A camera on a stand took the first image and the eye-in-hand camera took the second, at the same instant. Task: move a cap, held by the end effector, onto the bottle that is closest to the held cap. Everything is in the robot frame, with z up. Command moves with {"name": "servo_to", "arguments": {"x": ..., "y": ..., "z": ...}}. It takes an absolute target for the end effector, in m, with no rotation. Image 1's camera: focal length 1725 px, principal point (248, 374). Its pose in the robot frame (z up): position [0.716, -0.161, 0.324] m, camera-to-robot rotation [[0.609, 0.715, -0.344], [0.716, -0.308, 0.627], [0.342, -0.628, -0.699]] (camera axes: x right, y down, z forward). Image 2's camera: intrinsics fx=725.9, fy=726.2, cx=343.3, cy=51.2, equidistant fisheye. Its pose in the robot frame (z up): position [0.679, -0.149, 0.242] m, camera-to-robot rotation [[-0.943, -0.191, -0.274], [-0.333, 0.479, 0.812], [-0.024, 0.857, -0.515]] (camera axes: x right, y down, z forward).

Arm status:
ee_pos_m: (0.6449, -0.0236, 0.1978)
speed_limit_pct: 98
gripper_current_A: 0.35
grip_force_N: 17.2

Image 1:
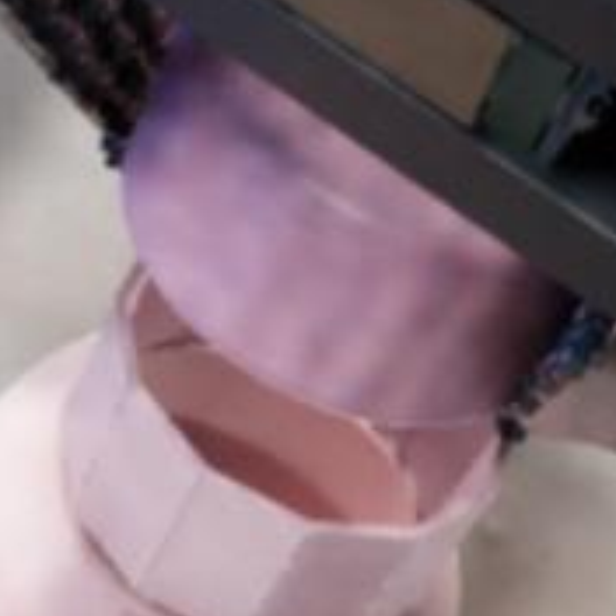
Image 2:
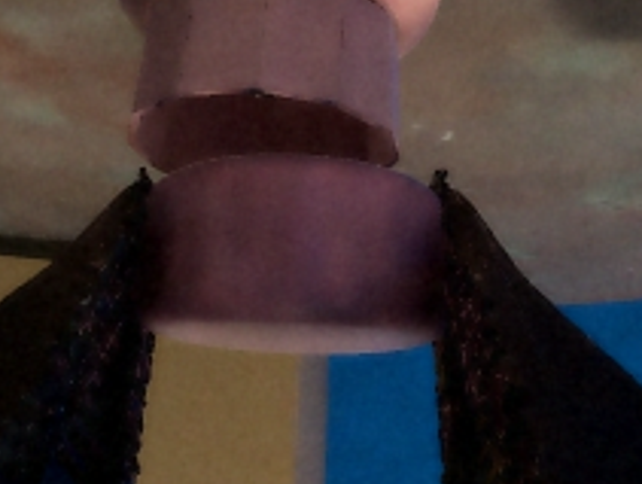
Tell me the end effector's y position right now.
-0.0236 m
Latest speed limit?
98%
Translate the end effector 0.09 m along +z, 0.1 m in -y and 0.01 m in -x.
{"name": "servo_to", "arguments": {"x": 0.6349, "y": -0.1236, "z": 0.2878}}
